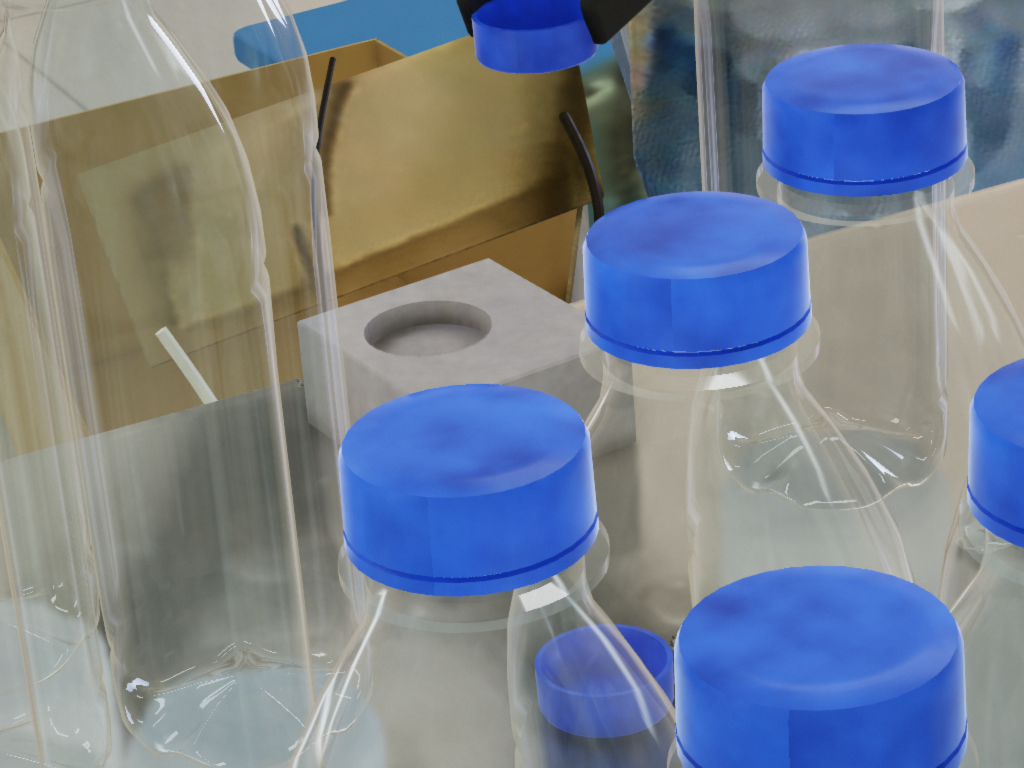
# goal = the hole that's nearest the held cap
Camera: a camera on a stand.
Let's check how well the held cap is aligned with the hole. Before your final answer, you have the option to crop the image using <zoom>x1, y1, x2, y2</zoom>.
<zoom>230, 0, 800, 570</zoom>
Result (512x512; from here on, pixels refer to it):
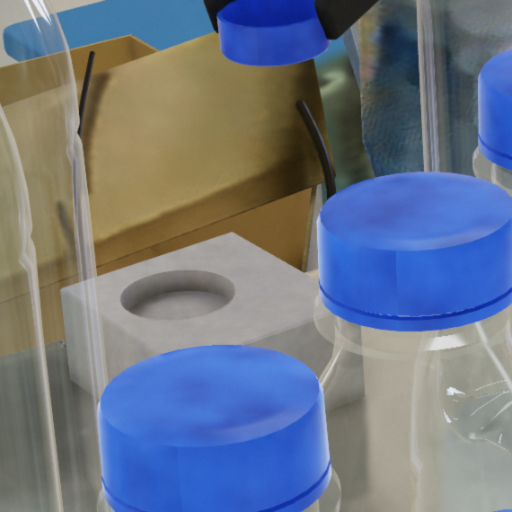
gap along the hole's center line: 72.0 mm
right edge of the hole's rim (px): (235, 289)
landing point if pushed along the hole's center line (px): (293, 296)
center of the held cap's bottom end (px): (276, 50)

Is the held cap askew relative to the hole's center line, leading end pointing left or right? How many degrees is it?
0 deg

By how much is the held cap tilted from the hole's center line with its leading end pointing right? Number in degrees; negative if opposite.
0

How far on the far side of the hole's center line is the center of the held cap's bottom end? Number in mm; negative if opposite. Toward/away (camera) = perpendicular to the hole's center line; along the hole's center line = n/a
-7.0

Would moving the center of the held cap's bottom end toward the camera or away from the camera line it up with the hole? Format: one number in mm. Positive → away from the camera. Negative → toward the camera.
7.0
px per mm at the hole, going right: 3.6

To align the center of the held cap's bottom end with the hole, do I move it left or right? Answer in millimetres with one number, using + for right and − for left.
-31.9

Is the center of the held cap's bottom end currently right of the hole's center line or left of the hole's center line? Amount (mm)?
right, 31.9 mm
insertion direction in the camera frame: [0.07, 0.89, 0.44]

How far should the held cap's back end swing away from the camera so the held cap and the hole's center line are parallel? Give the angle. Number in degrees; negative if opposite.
-2

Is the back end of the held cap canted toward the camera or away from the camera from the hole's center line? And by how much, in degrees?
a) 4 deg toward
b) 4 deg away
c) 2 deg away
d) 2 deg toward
c
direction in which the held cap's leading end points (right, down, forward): [0.08, 0.91, 0.41]
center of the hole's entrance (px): (177, 294)
